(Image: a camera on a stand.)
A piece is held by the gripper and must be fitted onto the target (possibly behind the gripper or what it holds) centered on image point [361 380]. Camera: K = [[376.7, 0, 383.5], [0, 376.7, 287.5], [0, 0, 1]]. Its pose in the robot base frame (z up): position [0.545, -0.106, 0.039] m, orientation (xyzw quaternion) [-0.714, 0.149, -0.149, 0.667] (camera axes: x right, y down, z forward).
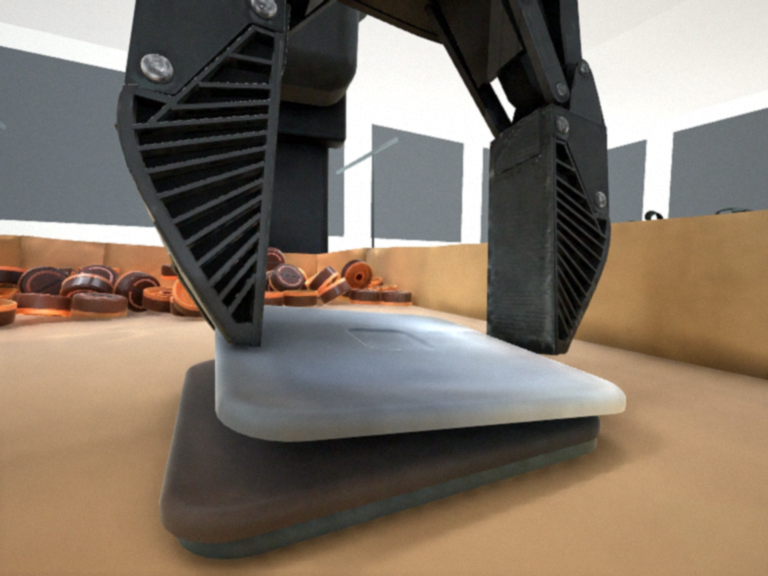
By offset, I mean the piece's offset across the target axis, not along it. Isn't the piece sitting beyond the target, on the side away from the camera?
Yes

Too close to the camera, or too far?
Too far.

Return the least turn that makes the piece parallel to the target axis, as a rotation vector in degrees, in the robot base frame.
[-4, -6, 0]

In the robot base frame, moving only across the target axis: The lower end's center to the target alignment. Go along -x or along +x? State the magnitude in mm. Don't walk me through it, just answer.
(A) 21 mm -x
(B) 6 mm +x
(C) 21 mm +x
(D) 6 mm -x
D

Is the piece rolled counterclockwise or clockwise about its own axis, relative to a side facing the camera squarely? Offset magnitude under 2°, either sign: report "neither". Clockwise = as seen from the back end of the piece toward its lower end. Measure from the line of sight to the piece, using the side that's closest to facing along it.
counterclockwise

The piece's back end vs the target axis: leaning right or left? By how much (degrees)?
right, 6.8°

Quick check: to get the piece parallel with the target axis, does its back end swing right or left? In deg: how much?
left, 6.8°

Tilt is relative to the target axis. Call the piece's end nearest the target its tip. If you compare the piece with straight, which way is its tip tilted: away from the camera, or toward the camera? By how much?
Away from the camera, 1.6 degrees

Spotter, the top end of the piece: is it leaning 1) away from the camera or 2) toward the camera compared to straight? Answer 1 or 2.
2

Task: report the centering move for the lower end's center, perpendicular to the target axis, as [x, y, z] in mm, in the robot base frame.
[-6.4, 0.5, 0.0]

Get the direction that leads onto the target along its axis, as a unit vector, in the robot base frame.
[0.00, 0.00, -1.00]

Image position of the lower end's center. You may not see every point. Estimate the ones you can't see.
(387, 351)

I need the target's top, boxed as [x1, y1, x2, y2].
[147, 338, 625, 528]

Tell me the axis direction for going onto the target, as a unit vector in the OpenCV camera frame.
[-0.01, 1.00, 0.06]

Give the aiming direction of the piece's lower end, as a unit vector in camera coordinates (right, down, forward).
[-0.13, 0.99, 0.09]

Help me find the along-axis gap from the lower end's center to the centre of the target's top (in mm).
6 mm

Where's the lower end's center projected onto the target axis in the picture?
(361, 353)

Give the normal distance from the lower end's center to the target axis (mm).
6 mm
